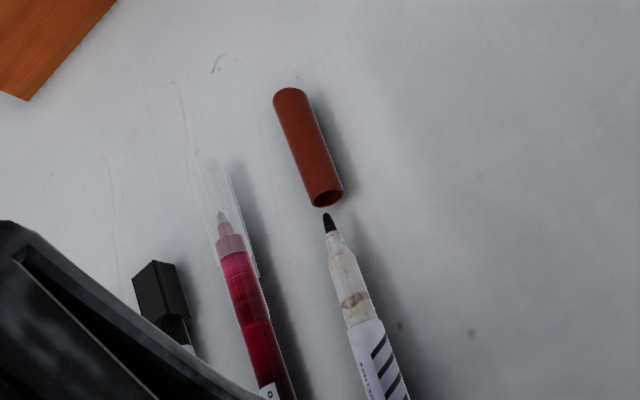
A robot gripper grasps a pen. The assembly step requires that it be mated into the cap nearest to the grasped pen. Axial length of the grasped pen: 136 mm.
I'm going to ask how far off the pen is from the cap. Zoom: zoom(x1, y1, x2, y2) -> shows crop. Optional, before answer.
zoom(260, 170, 410, 320)
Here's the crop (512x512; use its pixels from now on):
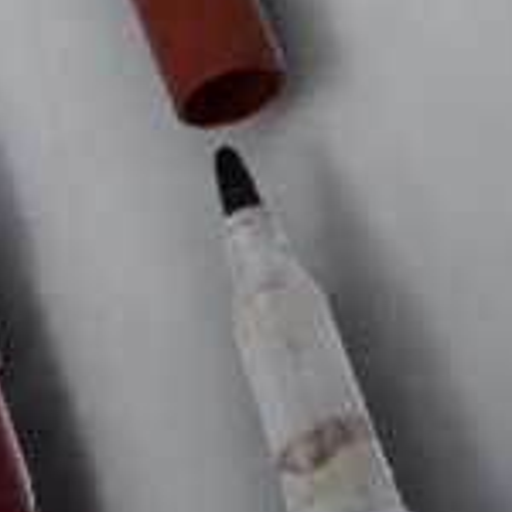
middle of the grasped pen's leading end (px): [222, 148]
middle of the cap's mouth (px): [232, 97]
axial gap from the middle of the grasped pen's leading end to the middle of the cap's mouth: 5 mm
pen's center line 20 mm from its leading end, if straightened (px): [299, 347]
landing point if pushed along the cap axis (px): [203, 99]
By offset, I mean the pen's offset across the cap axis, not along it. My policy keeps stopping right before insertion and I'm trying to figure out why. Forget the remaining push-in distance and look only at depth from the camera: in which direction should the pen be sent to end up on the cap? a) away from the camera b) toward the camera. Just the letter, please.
a
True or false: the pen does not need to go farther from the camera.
False
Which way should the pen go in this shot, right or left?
It should go right.
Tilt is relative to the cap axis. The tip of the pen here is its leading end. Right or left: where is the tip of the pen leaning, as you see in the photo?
right
